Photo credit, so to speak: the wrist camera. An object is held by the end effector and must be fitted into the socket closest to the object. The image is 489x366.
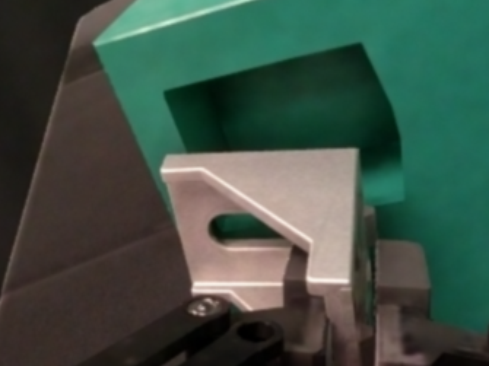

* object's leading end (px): (274, 213)
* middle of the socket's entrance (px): (288, 145)
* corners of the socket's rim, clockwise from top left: (161, 91), (373, 36), (417, 199), (220, 232)
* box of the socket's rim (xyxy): [161, 36, 417, 232]
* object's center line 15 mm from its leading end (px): (264, 258)
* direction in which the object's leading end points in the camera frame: [0.22, -0.48, 0.85]
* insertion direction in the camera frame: [0.22, -0.47, 0.85]

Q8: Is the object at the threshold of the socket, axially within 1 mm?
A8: yes
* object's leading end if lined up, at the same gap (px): (288, 146)
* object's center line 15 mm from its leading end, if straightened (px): (264, 258)
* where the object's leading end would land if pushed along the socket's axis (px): (274, 212)

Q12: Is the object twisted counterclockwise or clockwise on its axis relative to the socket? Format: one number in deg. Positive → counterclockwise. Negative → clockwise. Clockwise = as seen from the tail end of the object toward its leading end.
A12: -9

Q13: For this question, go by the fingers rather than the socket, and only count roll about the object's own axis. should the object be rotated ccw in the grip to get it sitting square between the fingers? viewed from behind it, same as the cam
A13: no

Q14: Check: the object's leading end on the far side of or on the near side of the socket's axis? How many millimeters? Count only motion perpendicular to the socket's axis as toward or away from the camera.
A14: far side, 17.1 mm
